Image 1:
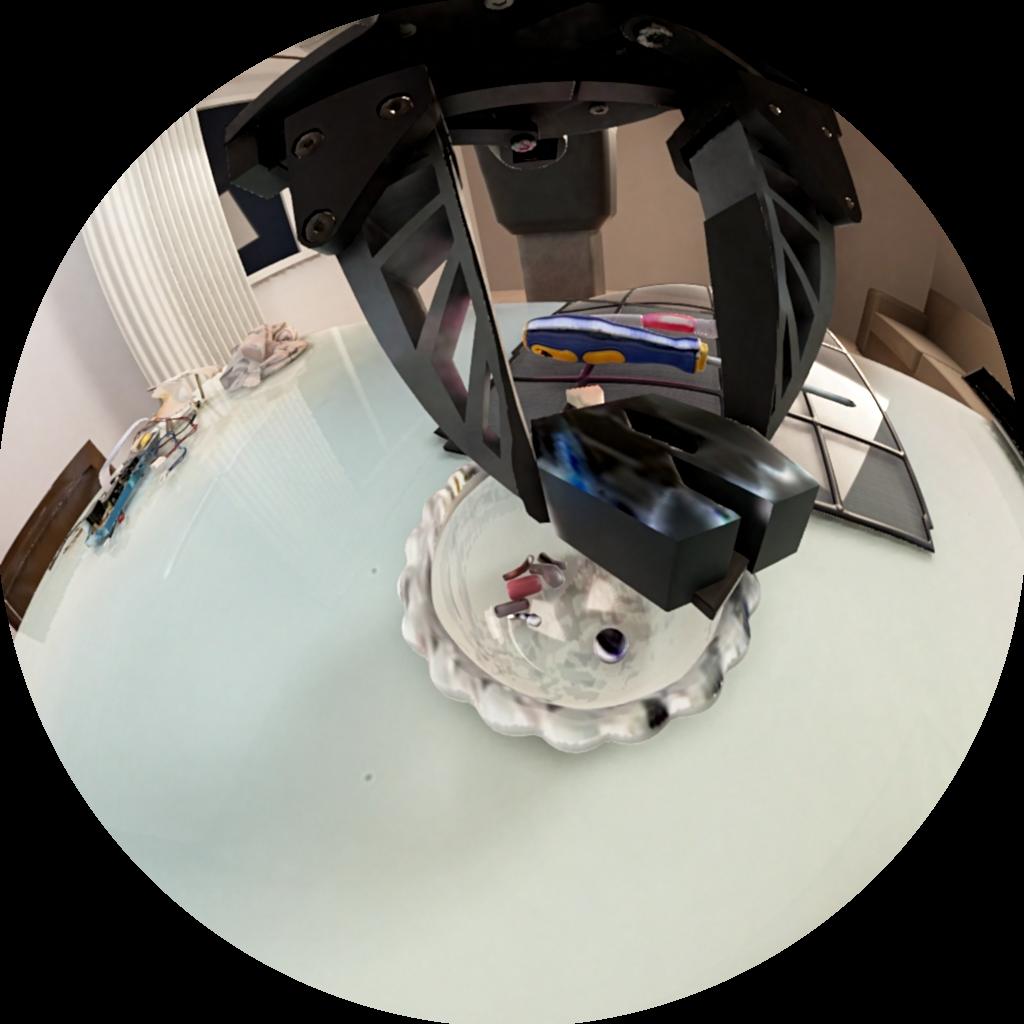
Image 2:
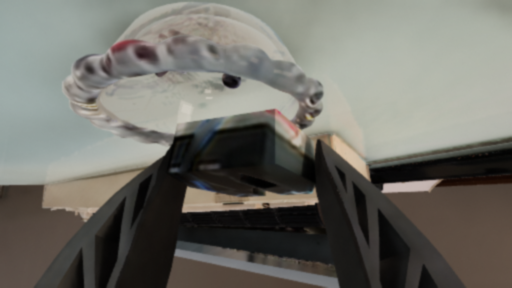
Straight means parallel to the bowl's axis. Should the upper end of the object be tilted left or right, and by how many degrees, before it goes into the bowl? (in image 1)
Right, 4 degrees
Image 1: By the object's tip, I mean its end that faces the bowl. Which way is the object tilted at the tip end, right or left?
Right
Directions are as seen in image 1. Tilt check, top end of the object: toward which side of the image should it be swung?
Right
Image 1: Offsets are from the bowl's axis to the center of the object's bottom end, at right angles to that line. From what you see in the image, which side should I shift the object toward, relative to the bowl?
The left
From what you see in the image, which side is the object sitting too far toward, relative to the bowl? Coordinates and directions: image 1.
The right
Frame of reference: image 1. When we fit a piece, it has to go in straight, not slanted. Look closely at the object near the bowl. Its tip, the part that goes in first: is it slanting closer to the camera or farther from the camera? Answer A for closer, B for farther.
A
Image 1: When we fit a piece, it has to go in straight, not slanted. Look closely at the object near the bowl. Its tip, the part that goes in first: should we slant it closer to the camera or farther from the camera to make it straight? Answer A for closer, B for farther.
B
